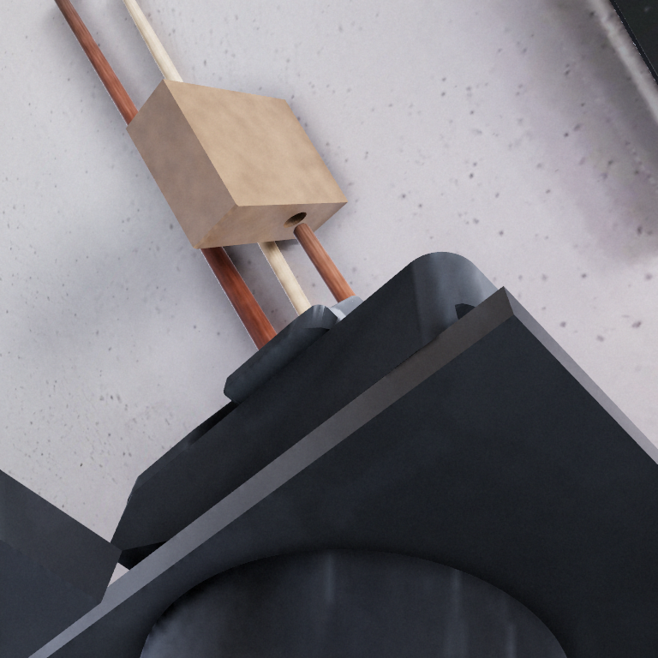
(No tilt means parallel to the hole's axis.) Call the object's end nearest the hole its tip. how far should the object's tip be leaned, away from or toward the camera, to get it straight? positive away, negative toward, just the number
-5°
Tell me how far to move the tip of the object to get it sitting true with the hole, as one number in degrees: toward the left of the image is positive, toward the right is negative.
-2°
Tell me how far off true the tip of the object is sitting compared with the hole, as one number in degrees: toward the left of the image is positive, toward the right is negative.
2°
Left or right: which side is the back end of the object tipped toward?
Right
